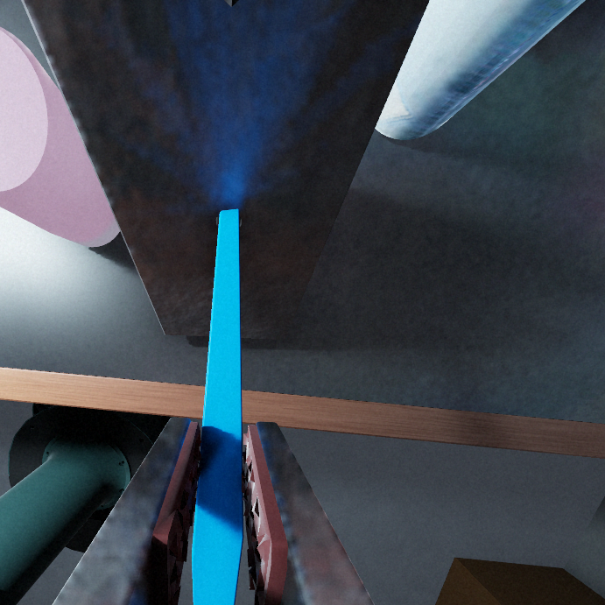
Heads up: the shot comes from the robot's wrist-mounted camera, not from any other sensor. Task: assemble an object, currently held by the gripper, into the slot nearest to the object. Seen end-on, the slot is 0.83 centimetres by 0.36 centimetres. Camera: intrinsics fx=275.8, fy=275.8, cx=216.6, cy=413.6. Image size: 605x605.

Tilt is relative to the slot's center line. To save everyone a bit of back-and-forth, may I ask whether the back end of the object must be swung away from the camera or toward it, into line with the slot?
Toward

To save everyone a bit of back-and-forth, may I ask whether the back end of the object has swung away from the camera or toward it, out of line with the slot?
Away

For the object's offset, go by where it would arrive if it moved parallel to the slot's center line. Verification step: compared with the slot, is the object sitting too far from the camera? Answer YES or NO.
NO

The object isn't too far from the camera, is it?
No, it isn't.

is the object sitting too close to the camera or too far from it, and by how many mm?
too close to the camera, 5.0 mm
